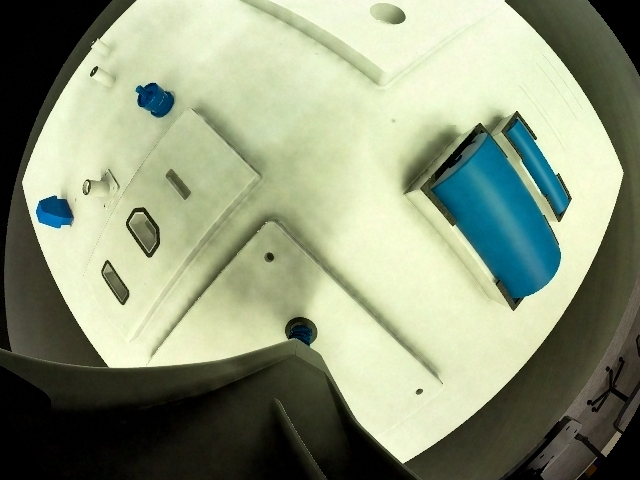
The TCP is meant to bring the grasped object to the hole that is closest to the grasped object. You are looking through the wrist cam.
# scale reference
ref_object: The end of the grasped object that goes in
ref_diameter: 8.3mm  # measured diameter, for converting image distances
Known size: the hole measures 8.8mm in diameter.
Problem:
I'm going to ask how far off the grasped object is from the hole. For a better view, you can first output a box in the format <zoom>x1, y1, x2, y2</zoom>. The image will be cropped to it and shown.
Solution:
<zoom>250, 290, 350, 390</zoom>
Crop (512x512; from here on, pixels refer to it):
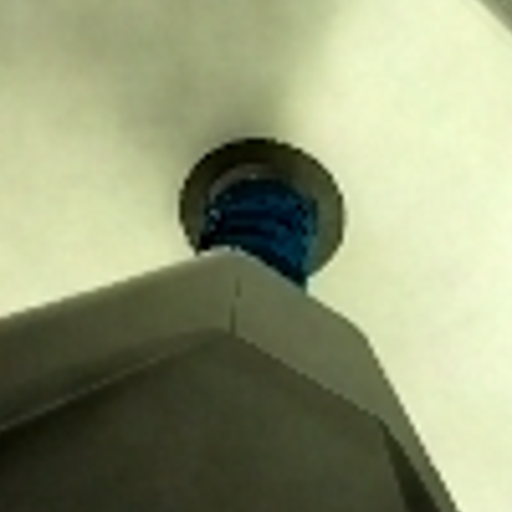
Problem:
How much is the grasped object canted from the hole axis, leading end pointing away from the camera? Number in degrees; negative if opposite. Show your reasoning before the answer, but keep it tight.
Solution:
If it were straight, the grasped object would be seen about 26° from end-on
It's seen about 30° from end-on
Its rear end leans 30 - 26 = 4° away from the camera, so its leading end points toward the camera
So: -4
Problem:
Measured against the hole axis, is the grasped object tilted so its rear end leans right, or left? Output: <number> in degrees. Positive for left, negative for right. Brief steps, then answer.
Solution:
Leading end at (261, 222)
10 mm back along its center line: (245, 291)
If it were straight, that would be at (244, 283)
The difference has a component of 2.9 px right
At about 14.58 px/mm, that's 2.9 / 14.58 = 0.2 mm
Its rear end leans asin(0.2 / 10) = 1° that way, so its leading end points left
So: -1
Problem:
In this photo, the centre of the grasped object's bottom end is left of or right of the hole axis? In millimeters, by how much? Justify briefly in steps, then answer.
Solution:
Leading end at (261, 222), hole at (261, 215)
Gap along the axis ≈ 1.3 mm
Pushed straight in, it lands at (263, 215)
Its miss has a component of 1.2 px right
Scale that way ≈ 13.04 px/mm
Offset = 1.2 / 13.04 = 0.1 mm
So: Right, 0.1 mm
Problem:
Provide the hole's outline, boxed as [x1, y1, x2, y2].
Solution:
[205, 163, 319, 264]
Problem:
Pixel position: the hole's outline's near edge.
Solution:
(275, 165)
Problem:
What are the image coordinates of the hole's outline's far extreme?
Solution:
(248, 263)
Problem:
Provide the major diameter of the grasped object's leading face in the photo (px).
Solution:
109 px
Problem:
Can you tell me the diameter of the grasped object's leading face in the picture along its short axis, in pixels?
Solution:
91 px
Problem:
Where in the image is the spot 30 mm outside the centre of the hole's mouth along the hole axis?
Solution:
(202, 435)
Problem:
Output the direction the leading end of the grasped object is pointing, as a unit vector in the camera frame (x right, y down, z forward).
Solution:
[0.04, -0.13, 0.99]
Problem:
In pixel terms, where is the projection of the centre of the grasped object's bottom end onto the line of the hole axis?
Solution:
(260, 222)
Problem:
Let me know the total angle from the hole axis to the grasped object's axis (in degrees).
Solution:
4°
